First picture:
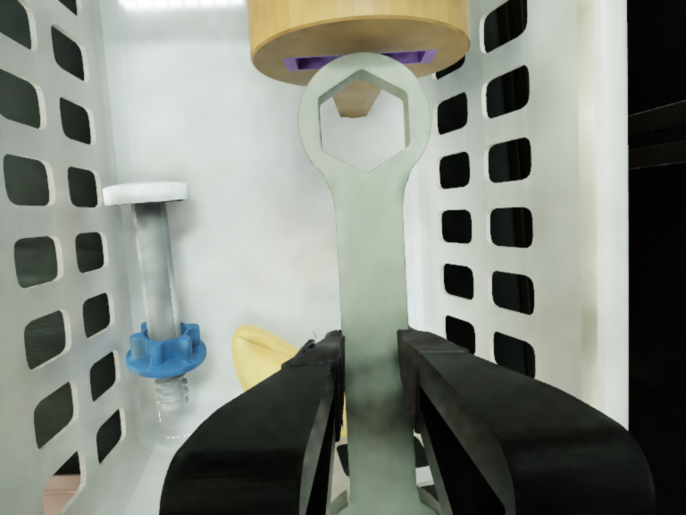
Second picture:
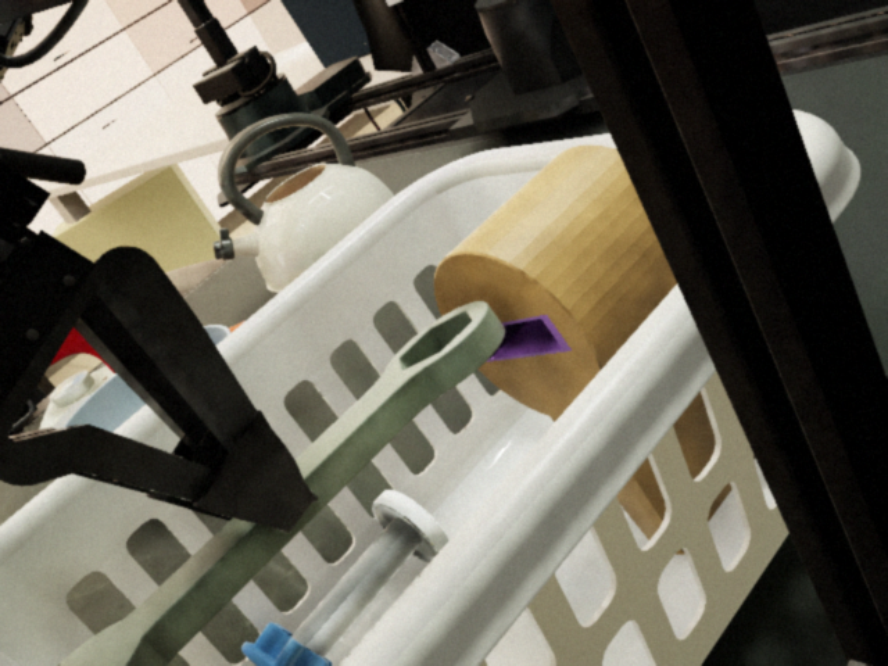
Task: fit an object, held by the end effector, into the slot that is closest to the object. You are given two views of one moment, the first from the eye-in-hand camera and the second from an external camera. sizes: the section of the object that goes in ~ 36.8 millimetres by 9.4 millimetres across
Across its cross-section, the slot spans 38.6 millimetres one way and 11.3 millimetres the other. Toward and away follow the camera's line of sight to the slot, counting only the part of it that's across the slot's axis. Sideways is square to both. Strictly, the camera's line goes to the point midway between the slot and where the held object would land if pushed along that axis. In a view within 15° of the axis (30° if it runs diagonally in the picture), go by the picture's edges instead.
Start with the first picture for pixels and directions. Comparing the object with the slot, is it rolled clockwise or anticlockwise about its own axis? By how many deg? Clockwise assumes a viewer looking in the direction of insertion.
Clockwise, 1°
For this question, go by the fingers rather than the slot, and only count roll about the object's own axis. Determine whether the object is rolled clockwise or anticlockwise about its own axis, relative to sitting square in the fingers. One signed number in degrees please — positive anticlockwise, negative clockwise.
0
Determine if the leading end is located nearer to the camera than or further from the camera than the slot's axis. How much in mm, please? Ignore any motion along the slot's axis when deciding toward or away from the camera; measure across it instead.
Nearer, 13 mm
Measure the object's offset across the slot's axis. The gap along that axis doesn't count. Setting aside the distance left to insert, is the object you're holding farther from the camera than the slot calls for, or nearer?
Nearer
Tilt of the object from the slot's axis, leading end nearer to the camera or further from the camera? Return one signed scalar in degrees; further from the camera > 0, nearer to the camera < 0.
0
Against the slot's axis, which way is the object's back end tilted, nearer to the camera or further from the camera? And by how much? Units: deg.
0°
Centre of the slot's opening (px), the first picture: (359, 60)
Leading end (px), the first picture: (360, 57)
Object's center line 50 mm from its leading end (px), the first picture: (368, 235)
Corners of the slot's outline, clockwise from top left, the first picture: (294, 58), (426, 50), (420, 62), (298, 69)
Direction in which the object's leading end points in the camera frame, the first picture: [-0.05, -1.00, -0.09]
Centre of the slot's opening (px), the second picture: (514, 340)
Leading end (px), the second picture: (484, 313)
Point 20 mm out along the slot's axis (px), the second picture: (472, 382)
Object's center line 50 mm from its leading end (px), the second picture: (369, 423)
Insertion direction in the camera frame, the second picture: [0.65, -0.62, 0.44]
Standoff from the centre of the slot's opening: 3 mm
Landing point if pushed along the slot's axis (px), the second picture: (490, 307)
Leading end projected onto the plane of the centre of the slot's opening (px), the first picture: (360, 46)
